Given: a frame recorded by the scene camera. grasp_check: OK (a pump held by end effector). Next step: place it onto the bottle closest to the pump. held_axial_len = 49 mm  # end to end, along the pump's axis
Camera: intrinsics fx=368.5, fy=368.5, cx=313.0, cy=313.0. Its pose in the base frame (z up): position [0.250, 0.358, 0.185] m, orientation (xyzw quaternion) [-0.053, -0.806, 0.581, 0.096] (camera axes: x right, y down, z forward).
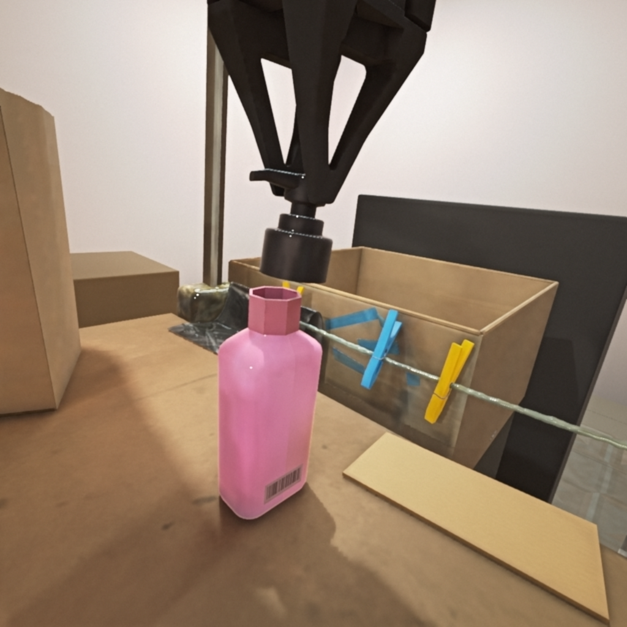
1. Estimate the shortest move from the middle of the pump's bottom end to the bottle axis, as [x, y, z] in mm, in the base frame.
[7.8, -6.7, 0.0]
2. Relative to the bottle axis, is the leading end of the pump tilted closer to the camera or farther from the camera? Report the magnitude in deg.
closer, 3°
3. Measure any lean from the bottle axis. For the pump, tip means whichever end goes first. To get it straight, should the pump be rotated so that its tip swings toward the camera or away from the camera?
Away from the camera
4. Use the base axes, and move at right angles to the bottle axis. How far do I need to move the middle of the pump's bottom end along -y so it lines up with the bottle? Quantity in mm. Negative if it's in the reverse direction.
6.7
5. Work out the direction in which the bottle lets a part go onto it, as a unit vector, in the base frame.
[0.00, 0.00, -1.00]
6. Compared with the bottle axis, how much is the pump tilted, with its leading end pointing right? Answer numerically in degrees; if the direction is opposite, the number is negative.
-5
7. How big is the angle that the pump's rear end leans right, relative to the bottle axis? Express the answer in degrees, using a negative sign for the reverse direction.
5
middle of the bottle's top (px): [275, 293]
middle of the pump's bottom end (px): [292, 275]
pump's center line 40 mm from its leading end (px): [305, 196]
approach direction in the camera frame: [-0.09, 0.95, 0.31]
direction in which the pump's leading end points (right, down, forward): [-0.17, 0.95, 0.25]
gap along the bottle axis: 11.7 mm
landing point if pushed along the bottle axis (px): [291, 297]
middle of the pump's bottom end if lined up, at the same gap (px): [276, 272]
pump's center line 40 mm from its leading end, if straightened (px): [299, 195]
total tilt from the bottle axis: 5°
